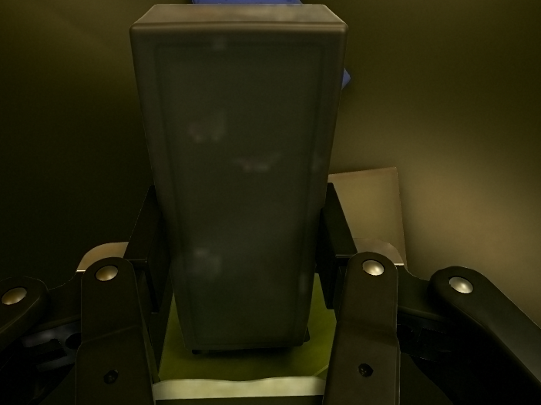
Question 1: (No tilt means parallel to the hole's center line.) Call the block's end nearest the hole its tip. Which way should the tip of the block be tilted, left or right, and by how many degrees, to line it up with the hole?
Right, 6.6 degrees
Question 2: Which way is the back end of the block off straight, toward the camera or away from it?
Toward the camera, by 4.0°.
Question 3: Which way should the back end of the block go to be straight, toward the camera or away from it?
Away from the camera, by 4.0°.
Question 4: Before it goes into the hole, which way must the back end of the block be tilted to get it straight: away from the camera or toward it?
The back end must be tilted 4.0° away from the camera.
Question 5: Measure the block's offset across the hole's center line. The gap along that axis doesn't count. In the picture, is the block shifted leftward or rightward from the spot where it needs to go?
It's shifted leftward.
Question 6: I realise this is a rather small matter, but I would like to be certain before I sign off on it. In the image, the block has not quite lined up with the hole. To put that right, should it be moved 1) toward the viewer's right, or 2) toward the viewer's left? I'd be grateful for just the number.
1
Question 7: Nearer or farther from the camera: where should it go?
farther
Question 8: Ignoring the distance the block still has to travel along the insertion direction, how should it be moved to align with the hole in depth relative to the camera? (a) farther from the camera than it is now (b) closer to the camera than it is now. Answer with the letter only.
a
